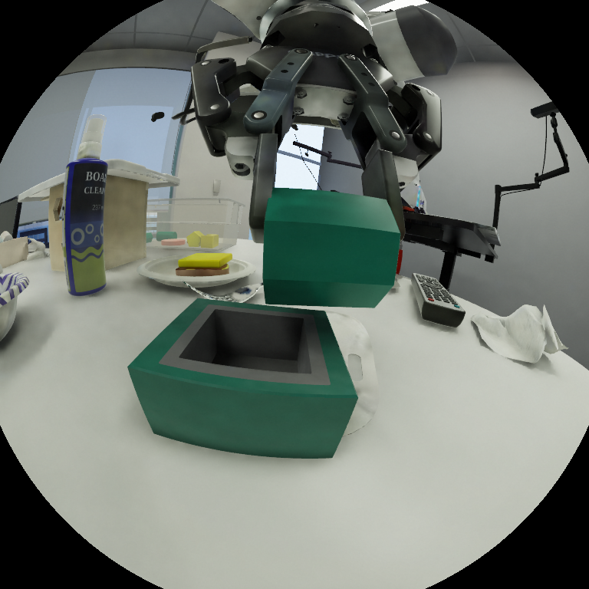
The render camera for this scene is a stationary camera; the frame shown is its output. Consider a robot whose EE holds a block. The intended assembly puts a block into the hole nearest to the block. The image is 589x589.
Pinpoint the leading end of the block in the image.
[319, 299]

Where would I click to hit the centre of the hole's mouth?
[251, 335]

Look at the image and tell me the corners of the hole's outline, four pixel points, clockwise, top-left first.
[215, 309], [303, 318], [311, 373], [178, 357]

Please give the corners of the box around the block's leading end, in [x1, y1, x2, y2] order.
[264, 290, 376, 309]

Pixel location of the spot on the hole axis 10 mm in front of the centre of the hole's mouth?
[252, 310]

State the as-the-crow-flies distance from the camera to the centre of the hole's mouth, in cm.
8.2 cm

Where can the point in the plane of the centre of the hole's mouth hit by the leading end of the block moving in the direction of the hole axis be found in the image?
[314, 330]

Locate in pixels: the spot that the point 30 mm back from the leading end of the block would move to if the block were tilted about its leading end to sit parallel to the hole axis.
[330, 220]

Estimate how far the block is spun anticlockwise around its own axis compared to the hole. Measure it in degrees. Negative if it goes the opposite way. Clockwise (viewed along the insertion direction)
1

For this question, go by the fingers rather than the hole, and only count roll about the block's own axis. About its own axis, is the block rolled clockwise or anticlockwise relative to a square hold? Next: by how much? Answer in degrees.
Clockwise, 1°

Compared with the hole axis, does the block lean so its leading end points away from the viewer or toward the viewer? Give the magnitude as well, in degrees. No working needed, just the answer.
Toward, 1°

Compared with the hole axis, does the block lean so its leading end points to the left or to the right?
Right

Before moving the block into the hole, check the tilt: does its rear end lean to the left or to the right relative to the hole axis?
Left

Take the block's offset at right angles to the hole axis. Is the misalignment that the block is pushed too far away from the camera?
Yes

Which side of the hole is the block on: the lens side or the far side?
the far side

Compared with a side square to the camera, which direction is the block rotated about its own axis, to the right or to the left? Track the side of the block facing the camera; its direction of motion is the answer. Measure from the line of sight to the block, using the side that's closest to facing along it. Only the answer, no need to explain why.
Right
